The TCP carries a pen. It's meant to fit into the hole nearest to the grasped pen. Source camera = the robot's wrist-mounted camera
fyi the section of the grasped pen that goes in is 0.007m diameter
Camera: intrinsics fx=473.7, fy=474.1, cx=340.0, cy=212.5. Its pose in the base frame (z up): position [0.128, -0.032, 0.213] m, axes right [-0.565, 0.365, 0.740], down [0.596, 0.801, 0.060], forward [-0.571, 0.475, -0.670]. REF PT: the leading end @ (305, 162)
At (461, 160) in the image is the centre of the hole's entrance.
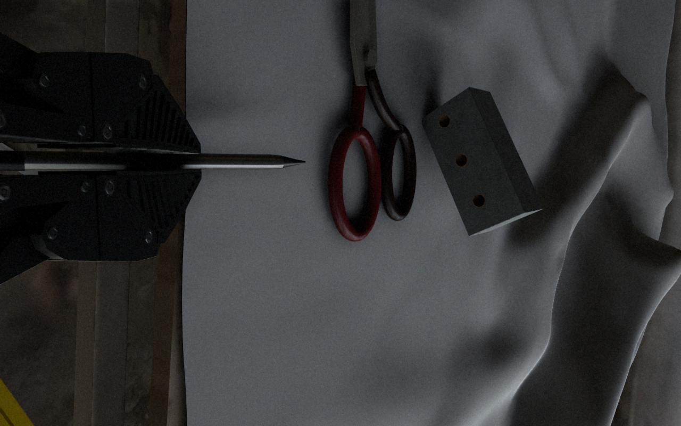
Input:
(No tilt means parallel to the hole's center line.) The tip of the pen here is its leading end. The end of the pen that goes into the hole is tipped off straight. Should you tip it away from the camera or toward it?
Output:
away
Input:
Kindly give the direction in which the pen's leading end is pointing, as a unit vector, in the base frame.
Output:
[-0.82, 0.52, 0.23]
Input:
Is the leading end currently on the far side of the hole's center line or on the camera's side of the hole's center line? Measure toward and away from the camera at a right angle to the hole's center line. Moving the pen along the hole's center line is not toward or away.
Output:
Far side
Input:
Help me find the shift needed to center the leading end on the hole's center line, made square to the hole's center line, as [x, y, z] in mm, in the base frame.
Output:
[-0.1, -0.1, 3.4]
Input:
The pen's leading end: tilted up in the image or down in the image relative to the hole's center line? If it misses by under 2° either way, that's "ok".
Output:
ok
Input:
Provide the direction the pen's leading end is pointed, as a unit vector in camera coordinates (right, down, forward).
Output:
[0.83, -0.06, 0.56]
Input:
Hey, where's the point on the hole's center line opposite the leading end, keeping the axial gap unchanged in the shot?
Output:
(310, 161)
